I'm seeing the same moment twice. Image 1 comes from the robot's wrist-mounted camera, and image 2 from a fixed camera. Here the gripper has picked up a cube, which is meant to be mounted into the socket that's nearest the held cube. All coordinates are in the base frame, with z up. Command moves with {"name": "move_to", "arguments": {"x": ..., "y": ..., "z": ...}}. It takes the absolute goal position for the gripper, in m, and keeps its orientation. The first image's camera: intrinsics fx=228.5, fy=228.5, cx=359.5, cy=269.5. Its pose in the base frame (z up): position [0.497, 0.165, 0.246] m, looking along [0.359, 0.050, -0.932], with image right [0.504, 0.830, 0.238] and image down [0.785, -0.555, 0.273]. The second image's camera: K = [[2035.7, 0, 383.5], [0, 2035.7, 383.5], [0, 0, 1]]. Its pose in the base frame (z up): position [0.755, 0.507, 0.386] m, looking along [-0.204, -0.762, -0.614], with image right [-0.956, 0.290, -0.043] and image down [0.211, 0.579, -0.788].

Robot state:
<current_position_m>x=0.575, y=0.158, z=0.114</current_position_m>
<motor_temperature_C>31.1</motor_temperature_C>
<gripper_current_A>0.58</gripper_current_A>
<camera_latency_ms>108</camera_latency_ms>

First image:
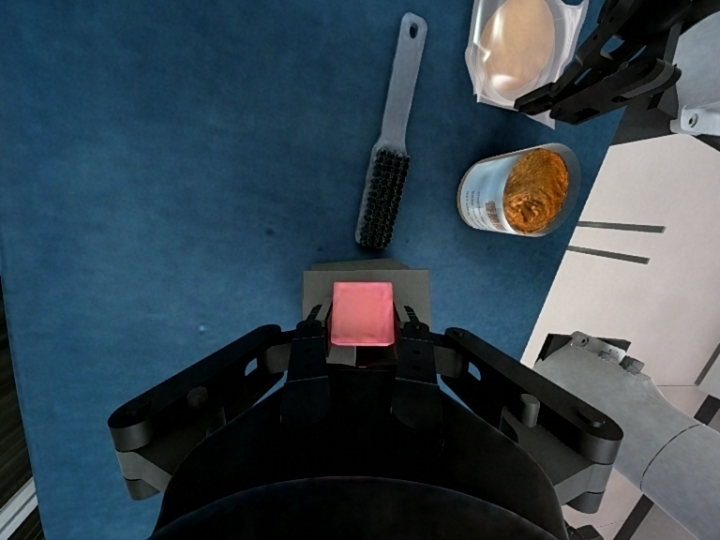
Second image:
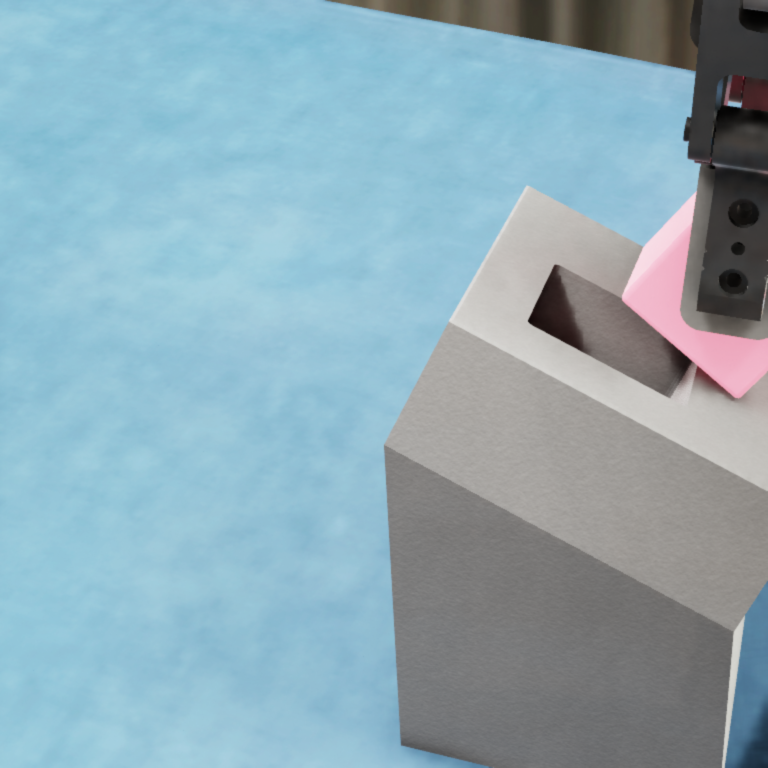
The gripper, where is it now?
x=0.575, y=0.158, z=0.114
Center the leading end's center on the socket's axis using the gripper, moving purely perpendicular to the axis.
{"name": "move_to", "arguments": {"x": 0.592, "y": 0.162, "z": 0.123}}
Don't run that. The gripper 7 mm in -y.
{"name": "move_to", "arguments": {"x": 0.575, "y": 0.151, "z": 0.114}}
